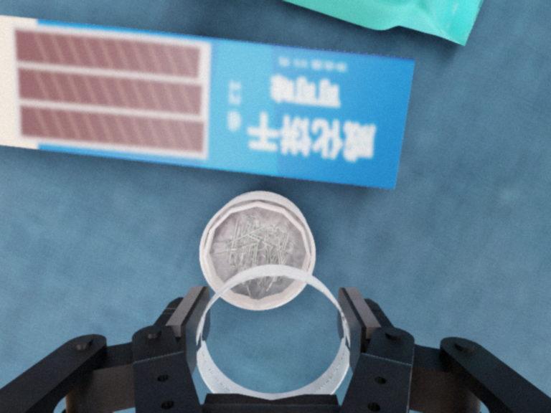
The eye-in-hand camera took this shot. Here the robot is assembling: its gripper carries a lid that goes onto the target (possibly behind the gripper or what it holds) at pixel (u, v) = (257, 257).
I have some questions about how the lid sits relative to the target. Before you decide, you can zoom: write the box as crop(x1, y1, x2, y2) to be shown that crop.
crop(90, 83, 420, 413)
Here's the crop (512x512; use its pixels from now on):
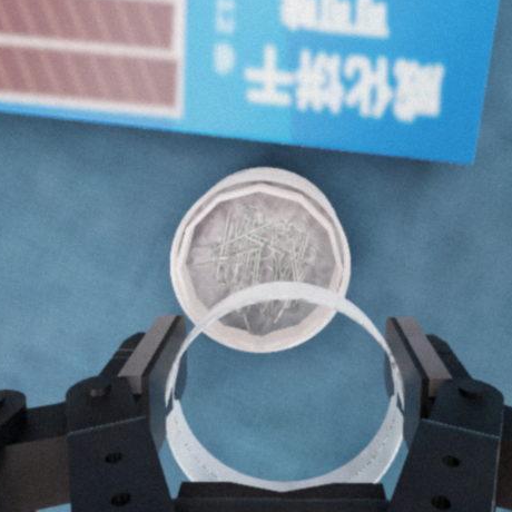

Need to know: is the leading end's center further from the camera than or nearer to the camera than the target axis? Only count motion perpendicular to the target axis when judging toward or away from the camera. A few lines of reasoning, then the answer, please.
Leading end at x=284, y=384, target at x=259, y=269
Gap along the axis ≈ 23.7 mm
Pushed straight on, it lands at x=285, y=347
Its miss has a component of 75.2 px further from the camera
Scale that way ≈ 3.15 px/mm
Offset = 75.2 / 3.15 = 23.9 mm
So: Further
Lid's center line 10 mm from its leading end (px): x=284, y=405
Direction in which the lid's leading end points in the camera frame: [0.00, -0.16, 0.99]
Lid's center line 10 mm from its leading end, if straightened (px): x=284, y=404
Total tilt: 2°
